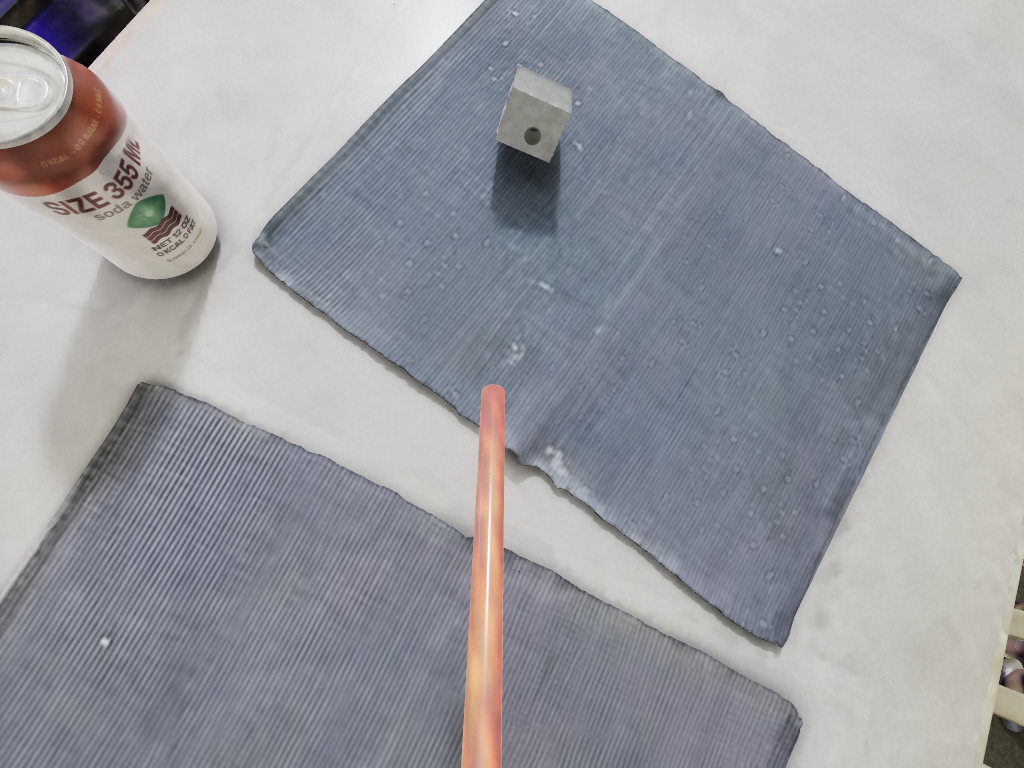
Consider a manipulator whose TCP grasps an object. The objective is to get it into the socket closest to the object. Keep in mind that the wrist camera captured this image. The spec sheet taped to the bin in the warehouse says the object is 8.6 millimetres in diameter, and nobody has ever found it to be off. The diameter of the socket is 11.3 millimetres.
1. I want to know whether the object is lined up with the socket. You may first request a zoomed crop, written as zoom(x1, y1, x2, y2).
zoom(320, 40, 790, 510)
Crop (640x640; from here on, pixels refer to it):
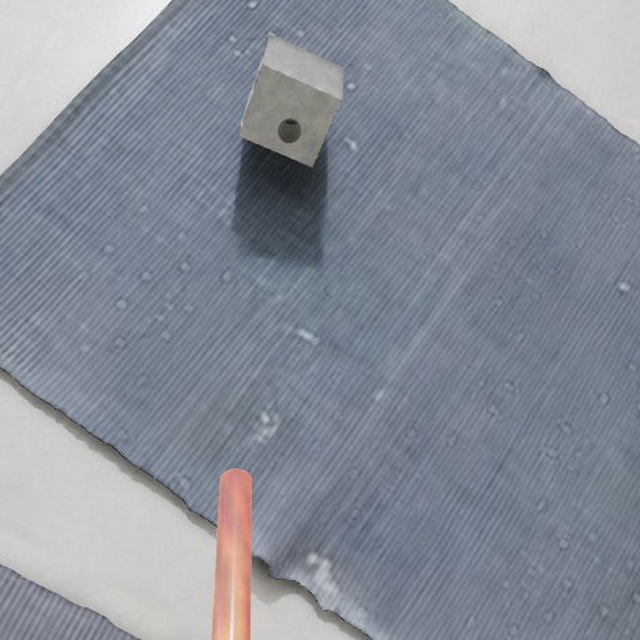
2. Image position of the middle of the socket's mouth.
(289, 131)
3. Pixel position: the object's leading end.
(236, 478)
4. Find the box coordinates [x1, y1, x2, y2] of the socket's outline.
[277, 118, 301, 143]
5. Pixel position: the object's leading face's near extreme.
(237, 468)
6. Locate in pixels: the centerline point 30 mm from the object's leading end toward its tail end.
(233, 574)
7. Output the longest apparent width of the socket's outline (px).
25 px
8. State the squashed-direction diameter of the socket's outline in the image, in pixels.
23 px
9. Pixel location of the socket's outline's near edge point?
(291, 118)
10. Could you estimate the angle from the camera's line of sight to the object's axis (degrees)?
49 degrees
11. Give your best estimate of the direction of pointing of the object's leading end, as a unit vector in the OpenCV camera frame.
[0.00, -0.75, 0.67]
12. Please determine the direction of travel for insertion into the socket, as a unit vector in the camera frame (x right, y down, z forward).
[0.09, -0.76, 0.64]
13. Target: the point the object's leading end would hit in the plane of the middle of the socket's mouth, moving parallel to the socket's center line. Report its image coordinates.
(288, 137)
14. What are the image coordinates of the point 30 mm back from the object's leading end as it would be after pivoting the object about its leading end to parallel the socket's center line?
(221, 576)
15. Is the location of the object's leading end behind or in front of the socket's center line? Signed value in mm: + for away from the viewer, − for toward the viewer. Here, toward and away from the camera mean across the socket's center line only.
3
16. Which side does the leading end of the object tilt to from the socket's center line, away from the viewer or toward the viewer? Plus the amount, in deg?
Away, 2 degrees
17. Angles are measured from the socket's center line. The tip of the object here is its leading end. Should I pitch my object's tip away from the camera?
No.
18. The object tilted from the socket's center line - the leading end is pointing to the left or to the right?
Left
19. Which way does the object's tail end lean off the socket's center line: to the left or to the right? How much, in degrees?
Right, 5 degrees
